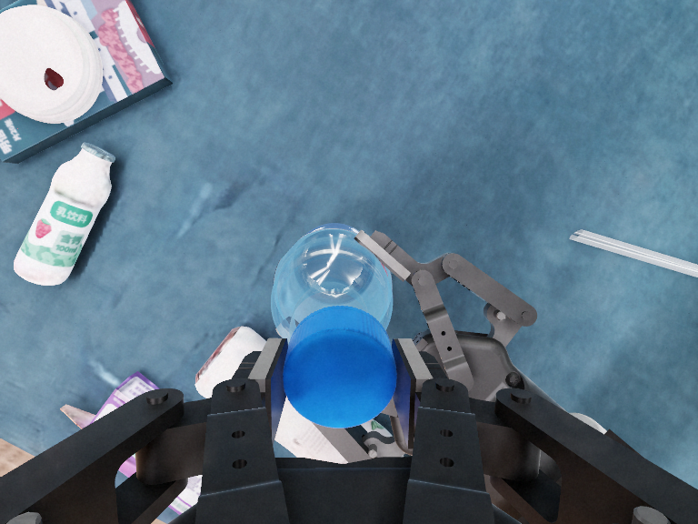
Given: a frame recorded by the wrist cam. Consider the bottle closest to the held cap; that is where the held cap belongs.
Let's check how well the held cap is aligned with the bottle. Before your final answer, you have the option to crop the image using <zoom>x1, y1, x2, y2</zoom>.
<zoom>250, 280, 460, 490</zoom>
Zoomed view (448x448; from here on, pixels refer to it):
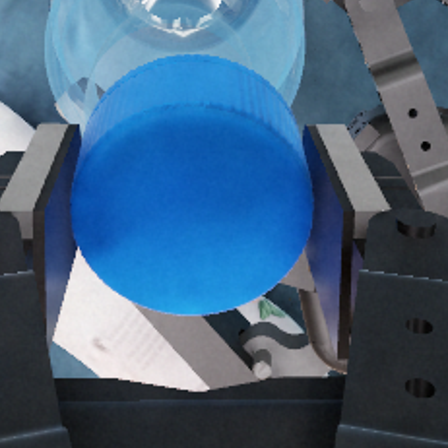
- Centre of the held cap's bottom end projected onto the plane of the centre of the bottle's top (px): (191, 141)
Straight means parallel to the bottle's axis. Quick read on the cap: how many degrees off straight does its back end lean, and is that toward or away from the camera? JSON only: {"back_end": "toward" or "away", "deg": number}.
{"back_end": "away", "deg": 8}
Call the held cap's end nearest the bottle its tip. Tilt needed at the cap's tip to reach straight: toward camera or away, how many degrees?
Away, 8°
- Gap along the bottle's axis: 0.0067 m
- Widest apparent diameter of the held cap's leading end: 219 px
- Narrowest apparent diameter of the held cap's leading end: 195 px
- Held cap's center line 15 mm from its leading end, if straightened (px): (192, 188)
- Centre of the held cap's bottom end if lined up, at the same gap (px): (171, 121)
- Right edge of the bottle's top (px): (260, 109)
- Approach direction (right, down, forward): [-0.03, -0.16, 0.99]
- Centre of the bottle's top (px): (171, 109)
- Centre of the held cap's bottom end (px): (191, 154)
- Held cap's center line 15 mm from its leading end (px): (192, 199)
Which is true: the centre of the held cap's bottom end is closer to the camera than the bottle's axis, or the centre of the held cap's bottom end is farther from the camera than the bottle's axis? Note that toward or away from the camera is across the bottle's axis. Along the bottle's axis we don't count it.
Farther
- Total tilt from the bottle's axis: 8°
